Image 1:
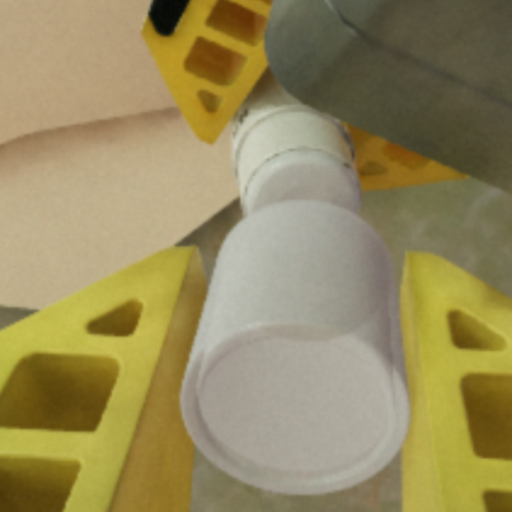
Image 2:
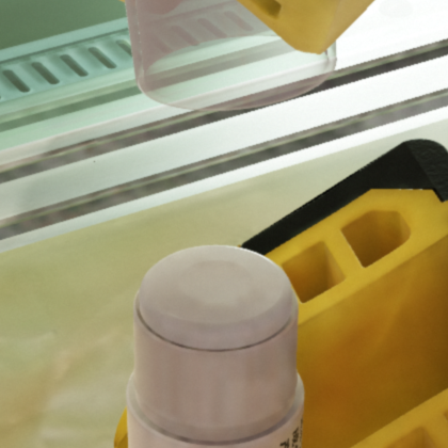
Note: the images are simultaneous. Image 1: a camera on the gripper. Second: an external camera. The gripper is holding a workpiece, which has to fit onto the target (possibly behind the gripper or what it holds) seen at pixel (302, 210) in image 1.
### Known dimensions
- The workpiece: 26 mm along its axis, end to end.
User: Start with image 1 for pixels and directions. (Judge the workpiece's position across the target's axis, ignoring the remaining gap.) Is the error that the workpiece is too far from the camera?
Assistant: No
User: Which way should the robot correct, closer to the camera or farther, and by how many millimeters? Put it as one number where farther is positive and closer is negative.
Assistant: +6 mm
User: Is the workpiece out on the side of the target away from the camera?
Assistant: No
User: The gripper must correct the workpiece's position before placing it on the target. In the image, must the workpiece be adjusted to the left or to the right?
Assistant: To the right
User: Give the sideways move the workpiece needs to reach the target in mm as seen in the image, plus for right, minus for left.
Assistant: +1 mm
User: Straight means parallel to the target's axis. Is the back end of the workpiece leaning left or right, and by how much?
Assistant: Left, 8°
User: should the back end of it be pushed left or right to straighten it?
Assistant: right
